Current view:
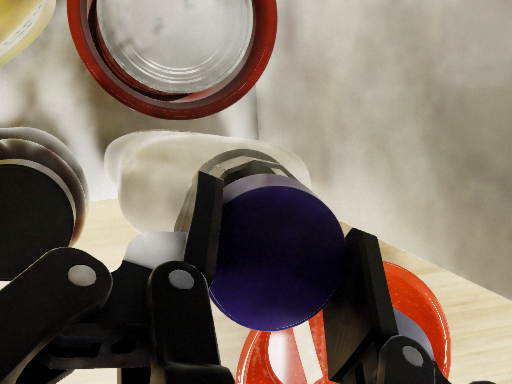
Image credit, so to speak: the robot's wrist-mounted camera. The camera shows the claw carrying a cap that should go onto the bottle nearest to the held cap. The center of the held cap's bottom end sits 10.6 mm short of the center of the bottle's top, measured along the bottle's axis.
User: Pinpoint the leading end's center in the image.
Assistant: (264, 242)
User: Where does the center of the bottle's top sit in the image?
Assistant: (256, 217)
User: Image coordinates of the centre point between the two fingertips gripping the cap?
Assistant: (275, 226)
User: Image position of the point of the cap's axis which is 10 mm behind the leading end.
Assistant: (270, 252)
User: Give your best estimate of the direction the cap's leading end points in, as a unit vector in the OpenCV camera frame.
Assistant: [-0.15, -0.20, 0.97]
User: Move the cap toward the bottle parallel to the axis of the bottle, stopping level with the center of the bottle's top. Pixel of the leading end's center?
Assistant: (253, 234)
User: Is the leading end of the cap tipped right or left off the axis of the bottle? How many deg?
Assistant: right, 9 deg
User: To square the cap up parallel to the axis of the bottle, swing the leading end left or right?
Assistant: left
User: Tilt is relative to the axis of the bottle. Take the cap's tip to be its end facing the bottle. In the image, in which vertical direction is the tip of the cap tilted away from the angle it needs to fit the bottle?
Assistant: Up
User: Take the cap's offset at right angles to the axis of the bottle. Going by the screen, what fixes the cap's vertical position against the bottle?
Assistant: Bring it higher
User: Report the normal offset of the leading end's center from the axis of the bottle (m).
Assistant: 0.0054 m
